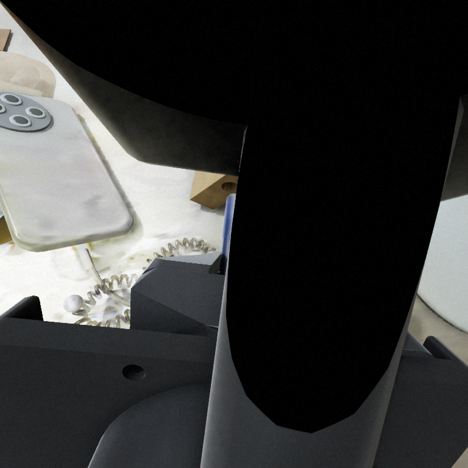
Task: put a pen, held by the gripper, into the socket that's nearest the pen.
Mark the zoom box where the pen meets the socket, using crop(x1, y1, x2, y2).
crop(170, 150, 270, 250)
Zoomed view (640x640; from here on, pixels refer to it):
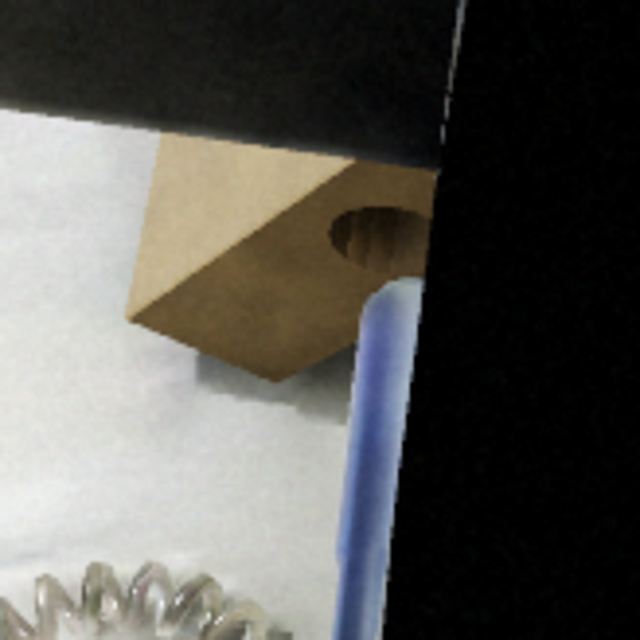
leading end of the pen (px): x=418, y=303
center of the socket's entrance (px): x=392, y=242
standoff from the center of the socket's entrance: 8 mm
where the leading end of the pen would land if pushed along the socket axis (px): x=426, y=240
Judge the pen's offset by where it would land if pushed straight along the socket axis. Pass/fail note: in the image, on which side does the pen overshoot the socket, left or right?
Right
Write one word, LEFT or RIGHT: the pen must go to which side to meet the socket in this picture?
LEFT
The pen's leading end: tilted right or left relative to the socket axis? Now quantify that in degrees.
left, 1.4°
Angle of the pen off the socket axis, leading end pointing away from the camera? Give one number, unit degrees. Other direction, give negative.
6.8
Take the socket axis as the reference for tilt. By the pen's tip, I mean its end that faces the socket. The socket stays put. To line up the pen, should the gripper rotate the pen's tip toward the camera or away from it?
Rotate the tip 6.8° toward the camera.
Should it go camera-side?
No.
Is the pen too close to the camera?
Yes.
